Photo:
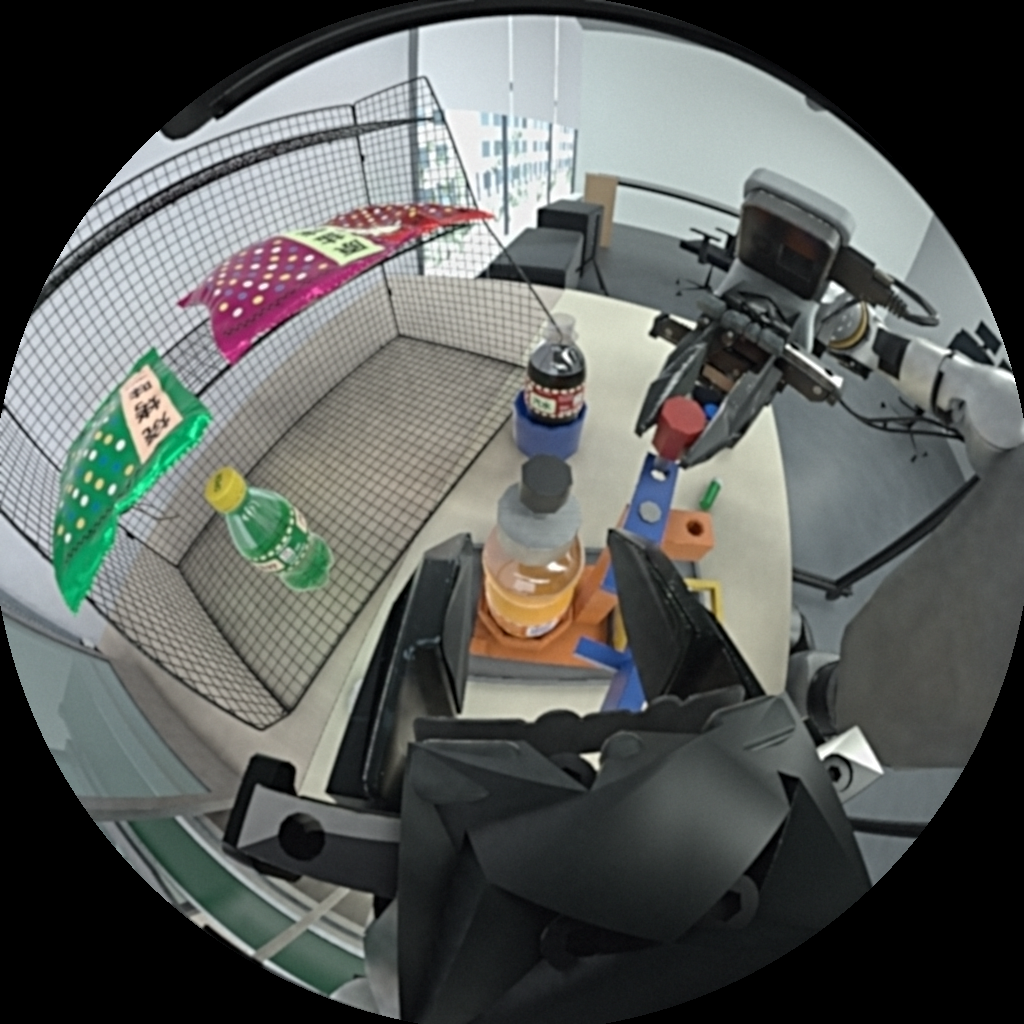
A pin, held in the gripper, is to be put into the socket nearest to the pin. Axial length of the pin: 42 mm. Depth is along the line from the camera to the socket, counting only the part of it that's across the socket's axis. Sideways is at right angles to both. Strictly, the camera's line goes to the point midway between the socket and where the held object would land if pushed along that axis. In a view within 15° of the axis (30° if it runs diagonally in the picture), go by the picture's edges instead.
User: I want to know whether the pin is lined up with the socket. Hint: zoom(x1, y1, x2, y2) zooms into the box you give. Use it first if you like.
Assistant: zoom(620, 430, 720, 530)
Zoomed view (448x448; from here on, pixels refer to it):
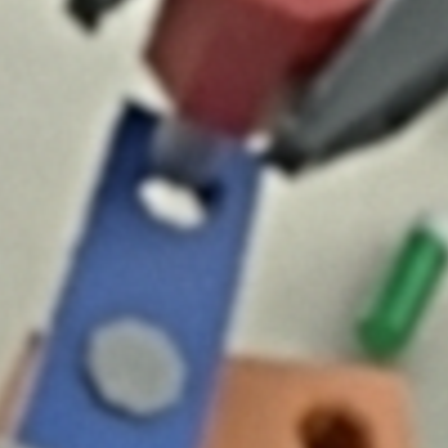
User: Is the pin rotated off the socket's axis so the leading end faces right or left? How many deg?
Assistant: Right, 1°
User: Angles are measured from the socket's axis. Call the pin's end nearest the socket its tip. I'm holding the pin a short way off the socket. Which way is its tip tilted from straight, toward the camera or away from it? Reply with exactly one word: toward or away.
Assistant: away
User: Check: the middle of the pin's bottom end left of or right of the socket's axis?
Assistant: Left
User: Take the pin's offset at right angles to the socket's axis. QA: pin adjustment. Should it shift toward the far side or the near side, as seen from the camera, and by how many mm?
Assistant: Far side, 1.9 mm
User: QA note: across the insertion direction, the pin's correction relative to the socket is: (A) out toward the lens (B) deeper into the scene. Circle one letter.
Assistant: B
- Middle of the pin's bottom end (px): (174, 176)
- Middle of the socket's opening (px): (182, 185)
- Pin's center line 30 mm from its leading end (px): (252, 10)
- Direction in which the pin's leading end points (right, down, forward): [0.11, 0.39, 0.91]
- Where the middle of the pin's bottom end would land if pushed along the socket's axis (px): (167, 192)
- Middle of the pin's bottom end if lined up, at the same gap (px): (190, 170)
